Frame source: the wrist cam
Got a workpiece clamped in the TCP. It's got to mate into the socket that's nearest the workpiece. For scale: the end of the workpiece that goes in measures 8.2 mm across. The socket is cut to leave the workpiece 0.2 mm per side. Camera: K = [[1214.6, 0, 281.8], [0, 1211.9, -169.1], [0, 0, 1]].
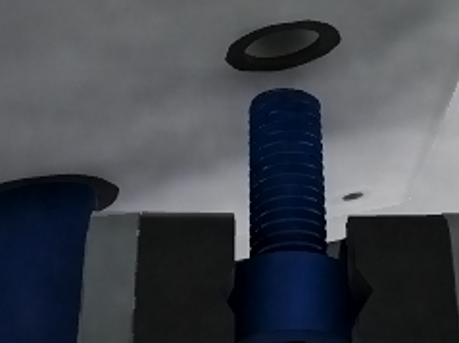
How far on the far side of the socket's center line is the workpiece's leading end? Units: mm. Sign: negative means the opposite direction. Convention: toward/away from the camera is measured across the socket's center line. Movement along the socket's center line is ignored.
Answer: 7.6
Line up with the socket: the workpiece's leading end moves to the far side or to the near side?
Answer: Near side
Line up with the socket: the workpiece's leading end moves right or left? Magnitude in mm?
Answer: 1.2 mm right
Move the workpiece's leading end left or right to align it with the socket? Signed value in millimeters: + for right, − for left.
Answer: 1.2
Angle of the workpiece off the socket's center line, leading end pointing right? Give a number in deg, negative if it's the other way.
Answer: 9
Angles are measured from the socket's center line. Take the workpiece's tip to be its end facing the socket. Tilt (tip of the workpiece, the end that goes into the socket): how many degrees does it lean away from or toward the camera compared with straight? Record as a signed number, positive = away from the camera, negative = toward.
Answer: 10°
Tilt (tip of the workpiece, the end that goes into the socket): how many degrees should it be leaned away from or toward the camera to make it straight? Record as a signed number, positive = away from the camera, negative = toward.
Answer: -10°
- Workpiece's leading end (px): [284, 104]
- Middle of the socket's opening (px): [283, 47]
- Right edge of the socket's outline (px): [322, 38]
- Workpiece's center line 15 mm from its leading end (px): [288, 229]
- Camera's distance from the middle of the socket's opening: 13.6 cm
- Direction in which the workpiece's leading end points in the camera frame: [-0.02, -0.73, 0.68]
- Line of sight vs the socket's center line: 67 degrees
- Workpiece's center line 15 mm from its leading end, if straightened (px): [312, 235]
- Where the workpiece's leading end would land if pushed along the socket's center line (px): [278, 75]
